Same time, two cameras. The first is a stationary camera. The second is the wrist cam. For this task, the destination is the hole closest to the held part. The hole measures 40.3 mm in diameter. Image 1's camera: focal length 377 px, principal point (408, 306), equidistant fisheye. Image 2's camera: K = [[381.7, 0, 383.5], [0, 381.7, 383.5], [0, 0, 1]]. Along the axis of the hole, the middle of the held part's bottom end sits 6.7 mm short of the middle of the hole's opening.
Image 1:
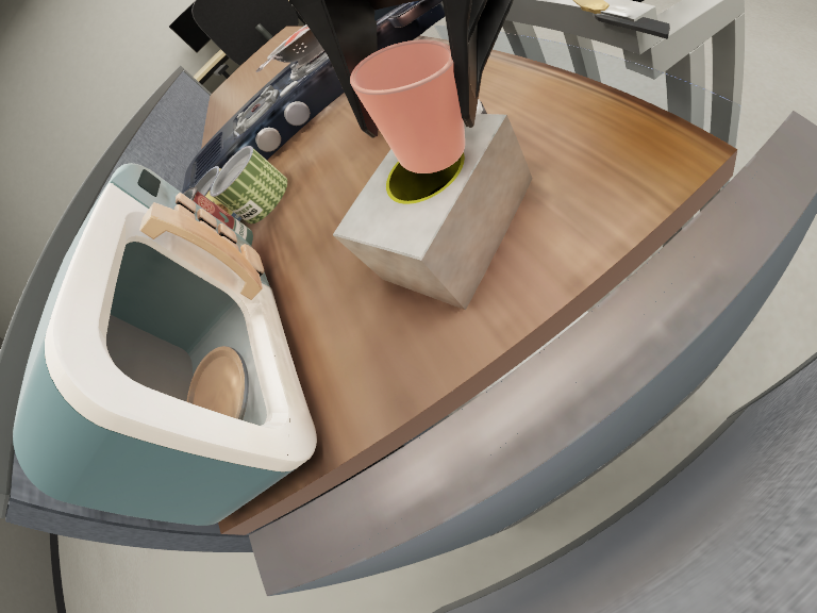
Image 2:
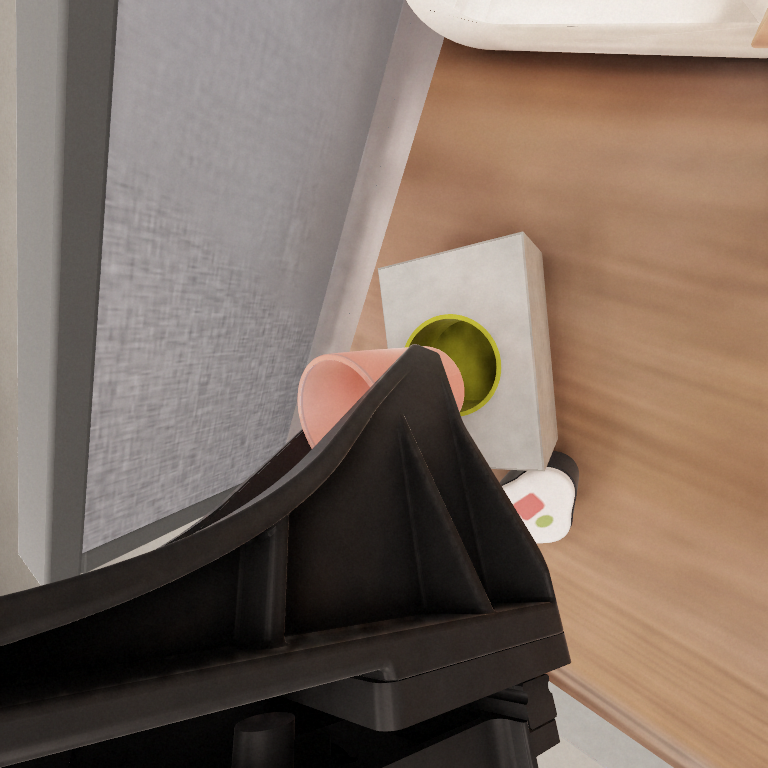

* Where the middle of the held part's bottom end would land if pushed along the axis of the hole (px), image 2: (437, 383)
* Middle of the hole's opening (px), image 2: (448, 367)
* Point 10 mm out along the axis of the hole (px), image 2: (439, 369)
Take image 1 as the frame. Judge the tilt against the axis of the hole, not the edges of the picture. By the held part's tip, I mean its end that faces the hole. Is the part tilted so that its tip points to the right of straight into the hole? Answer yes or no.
no
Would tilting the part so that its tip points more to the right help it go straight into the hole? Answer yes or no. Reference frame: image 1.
yes
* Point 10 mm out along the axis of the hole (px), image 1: (414, 156)
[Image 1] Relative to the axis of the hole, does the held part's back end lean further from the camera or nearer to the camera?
Nearer
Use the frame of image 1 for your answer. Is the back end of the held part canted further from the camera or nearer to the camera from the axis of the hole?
Nearer
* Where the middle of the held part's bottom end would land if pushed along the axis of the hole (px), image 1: (438, 161)
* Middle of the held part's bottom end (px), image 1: (432, 151)
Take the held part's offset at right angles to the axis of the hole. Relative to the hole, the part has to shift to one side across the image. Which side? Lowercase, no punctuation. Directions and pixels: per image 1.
left
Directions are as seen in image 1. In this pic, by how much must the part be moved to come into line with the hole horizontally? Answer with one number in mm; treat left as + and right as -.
+8 mm
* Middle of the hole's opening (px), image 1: (423, 169)
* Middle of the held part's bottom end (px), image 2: (431, 385)
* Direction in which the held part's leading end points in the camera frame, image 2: [0.66, -0.23, 0.72]
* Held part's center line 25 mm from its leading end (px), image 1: (419, 111)
